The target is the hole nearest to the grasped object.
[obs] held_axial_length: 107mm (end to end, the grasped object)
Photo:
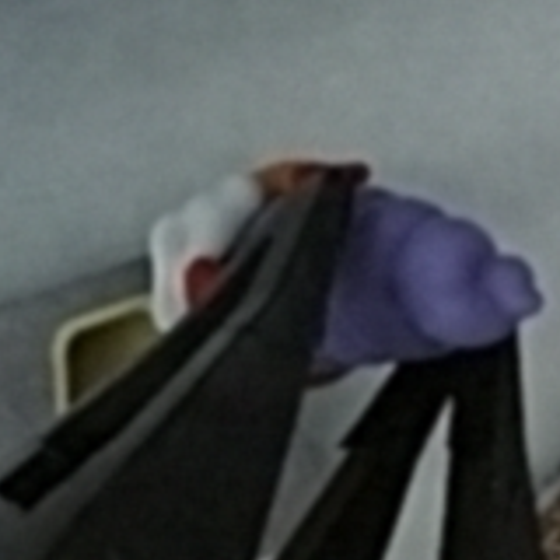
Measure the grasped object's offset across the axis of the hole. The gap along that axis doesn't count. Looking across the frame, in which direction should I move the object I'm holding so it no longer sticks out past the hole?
To the left.
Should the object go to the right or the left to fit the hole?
It should go to the left.
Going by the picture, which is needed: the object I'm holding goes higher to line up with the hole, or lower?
lower
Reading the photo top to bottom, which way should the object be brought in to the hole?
Toward the bottom
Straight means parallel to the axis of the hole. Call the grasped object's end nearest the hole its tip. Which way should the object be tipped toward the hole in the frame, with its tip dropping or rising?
dropping
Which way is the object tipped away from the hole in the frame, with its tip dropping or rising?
rising
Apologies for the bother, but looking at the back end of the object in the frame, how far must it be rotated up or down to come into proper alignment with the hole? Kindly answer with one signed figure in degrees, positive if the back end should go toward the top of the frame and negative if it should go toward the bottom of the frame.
+7.6°
